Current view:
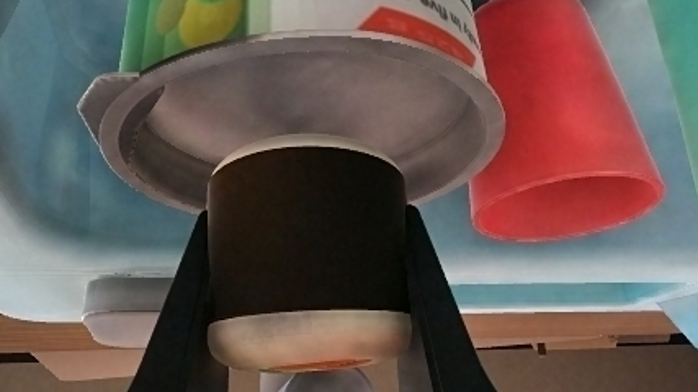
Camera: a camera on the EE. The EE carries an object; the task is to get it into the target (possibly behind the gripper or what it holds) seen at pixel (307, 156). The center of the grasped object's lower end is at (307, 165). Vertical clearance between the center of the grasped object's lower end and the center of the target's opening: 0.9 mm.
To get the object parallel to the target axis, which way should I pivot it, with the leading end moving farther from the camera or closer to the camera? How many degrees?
Farther, 4 deg
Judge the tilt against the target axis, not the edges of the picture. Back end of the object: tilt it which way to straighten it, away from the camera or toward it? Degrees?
Toward the camera, 4°
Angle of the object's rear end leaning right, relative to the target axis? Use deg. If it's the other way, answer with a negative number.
0
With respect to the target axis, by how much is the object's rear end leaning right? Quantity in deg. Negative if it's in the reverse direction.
0
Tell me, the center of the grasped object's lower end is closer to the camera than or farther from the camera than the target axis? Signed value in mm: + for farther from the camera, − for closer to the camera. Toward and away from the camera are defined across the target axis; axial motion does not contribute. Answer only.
1.7
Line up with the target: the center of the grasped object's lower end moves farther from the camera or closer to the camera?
Closer
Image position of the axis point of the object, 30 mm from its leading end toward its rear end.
(313, 348)
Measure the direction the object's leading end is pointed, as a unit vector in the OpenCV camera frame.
[-0.06, -0.91, 0.42]
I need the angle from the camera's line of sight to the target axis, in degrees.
63 deg
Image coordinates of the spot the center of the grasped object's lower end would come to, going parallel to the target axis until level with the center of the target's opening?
(307, 161)
